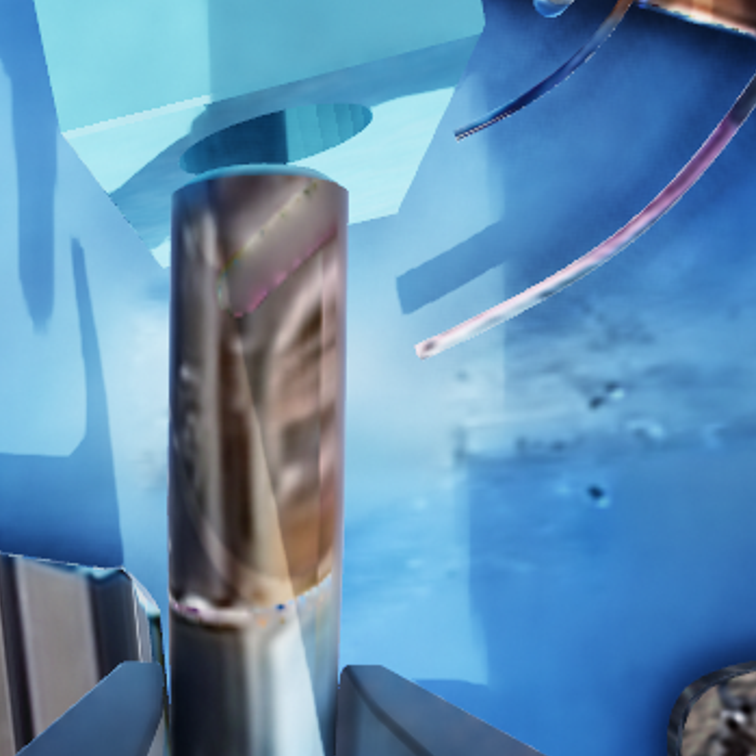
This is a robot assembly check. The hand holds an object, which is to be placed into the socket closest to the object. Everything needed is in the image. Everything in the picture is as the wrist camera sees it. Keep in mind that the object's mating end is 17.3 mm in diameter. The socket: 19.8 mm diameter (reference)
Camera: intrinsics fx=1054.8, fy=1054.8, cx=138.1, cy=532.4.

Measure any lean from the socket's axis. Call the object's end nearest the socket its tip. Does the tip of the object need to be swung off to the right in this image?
No.
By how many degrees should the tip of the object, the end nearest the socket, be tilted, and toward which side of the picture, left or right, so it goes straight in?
12° to the left
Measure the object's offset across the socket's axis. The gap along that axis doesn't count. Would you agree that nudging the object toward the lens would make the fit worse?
Yes
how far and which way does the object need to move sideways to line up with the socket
2 mm right
